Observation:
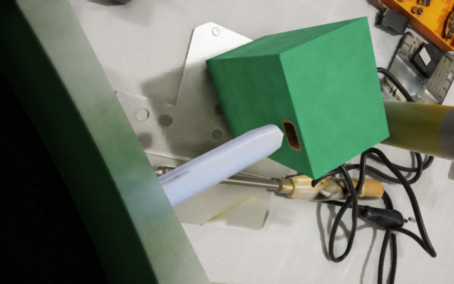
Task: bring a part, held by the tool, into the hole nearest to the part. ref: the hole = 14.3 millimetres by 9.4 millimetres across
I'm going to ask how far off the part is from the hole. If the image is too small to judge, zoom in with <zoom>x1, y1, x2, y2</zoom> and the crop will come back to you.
<zoom>160, 60, 340, 240</zoom>
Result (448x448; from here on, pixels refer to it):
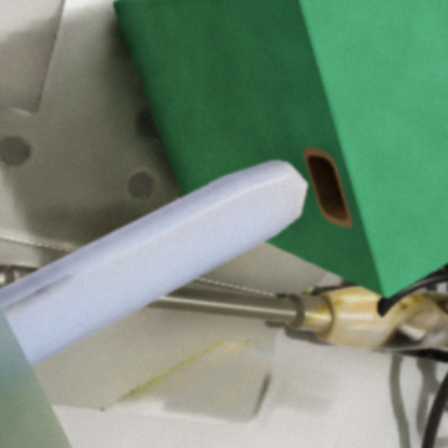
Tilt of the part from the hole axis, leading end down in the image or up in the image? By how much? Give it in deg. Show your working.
Leading end at [299, 177]
50 mm back along its center line: [65, 300]
If it were straight, that would be at [64, 297]
The difference has a component of 3.2 px down in the image
At about 5.76 px/mm, that's 3.2 / 5.76 = 0.6 mm
Its tail end leans asin(0.6 / 50) = 1° that way, so its leading end points up in the image
Answer: Up, 1 degree
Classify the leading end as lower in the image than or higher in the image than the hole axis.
Higher
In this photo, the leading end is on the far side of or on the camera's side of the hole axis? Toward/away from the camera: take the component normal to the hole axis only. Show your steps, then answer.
Leading end at [299, 177], hole at [327, 187]
Gap along the axis ≈ 8.4 mm
Pushed straight in, it lands at [334, 159]
Its miss has a component of 19.8 px towards the camera
Scale that way ≈ 2.37 px/mm
Offset = 19.8 / 2.37 = 8.4 mm
Answer: Camera's side
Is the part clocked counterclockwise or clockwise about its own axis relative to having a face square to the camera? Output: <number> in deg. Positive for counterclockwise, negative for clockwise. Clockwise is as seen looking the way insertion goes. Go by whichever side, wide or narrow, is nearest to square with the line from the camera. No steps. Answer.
-22
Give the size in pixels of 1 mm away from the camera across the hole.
2.3
